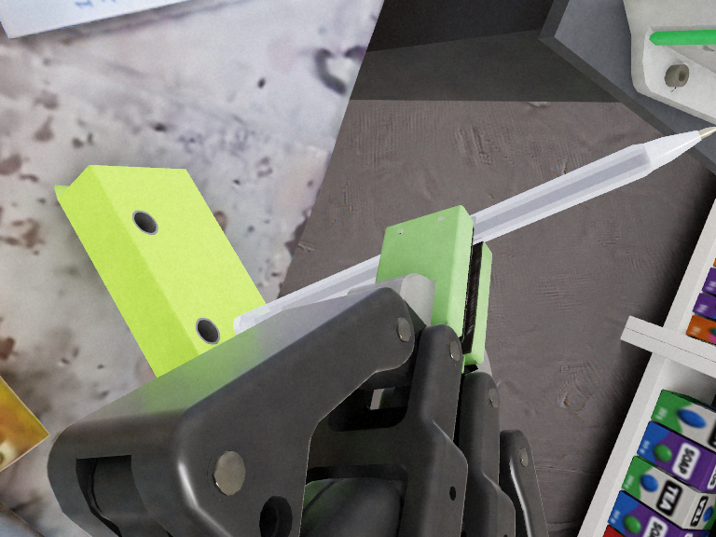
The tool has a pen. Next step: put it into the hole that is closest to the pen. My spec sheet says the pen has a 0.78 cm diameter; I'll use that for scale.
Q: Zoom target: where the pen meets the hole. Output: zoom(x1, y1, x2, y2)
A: zoom(150, 240, 300, 390)
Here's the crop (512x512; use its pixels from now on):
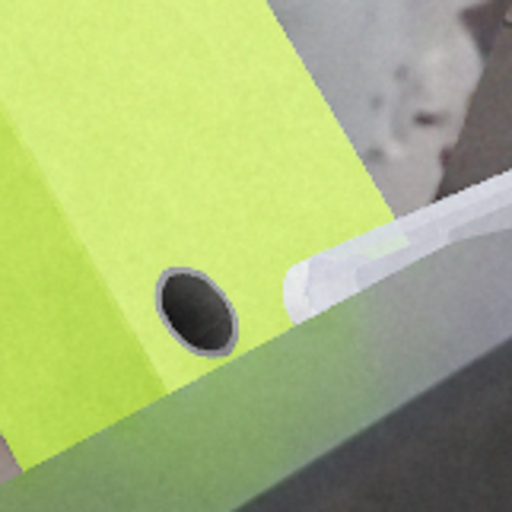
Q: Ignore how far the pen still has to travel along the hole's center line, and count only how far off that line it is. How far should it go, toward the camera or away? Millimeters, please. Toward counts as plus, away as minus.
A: -3.7 mm
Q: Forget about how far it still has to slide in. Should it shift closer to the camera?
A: No
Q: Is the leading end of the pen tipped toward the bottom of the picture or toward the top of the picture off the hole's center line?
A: Up
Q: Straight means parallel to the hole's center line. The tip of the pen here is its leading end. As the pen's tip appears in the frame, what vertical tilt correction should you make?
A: Tip tilted down
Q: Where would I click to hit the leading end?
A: x=307, y=304
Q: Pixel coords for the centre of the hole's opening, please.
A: x=197, y=311
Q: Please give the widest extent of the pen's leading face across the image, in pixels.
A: 84 px
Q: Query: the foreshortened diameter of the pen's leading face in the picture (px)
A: 51 px
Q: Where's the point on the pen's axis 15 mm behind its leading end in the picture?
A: x=432, y=251
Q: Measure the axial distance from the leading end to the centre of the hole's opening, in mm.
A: 13.6 mm
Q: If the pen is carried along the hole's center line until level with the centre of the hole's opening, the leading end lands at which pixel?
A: x=213, y=373
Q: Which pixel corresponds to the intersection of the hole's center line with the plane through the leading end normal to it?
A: x=289, y=242
